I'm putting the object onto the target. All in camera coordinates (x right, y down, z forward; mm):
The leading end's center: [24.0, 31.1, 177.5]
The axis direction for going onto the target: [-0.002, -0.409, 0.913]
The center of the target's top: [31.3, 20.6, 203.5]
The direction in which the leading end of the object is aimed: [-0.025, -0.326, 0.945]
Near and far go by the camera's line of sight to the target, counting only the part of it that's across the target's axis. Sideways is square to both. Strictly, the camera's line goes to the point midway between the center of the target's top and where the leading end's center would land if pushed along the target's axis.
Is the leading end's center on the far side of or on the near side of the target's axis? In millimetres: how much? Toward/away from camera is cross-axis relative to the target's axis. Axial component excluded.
Near side, 3.1 mm
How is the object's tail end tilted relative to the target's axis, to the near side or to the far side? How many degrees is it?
Near side, 4.5°
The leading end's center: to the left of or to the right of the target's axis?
Left
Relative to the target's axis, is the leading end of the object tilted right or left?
Left
